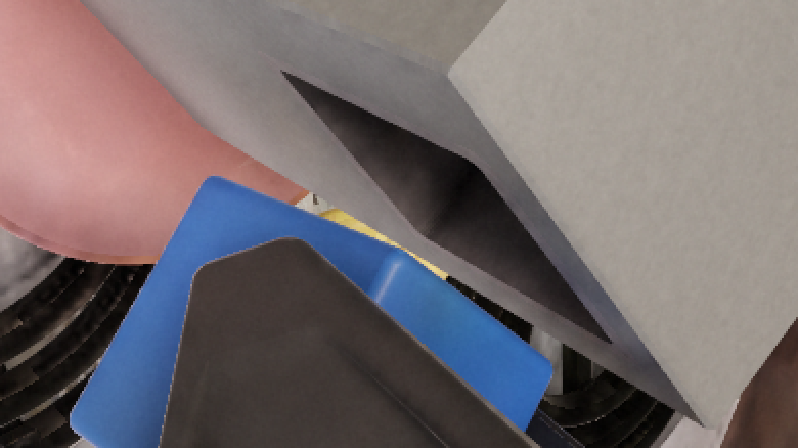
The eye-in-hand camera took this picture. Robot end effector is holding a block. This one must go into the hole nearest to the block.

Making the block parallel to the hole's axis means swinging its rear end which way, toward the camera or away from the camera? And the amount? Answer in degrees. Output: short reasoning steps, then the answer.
If it were straight, the block would be seen about 82° from end-on
It's seen about 83° from end-on
Its rear end leans 83 - 82 = 1° away from the camera, so its leading end points toward the camera
=> 1° toward
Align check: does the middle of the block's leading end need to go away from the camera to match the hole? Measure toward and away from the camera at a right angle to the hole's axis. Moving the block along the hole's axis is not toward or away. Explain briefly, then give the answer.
Leading end at x=382, y=266, hole at x=443, y=204
Gap along the axis ≈ 9.5 mm
Pushed straight in, it lands at x=439, y=196
Its miss has a component of 4.5 px toward the camera
Scale that way ≈ 1.94 px/mm
Offset = 4.5 / 1.94 = 2.3 mm
=> yes
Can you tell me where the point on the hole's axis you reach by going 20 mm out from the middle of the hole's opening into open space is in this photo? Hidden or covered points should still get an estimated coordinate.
x=322, y=352
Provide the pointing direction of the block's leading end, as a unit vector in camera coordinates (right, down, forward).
[0.48, -0.85, 0.19]
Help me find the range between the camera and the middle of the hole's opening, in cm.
13.6 cm
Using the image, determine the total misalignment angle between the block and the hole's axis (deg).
11
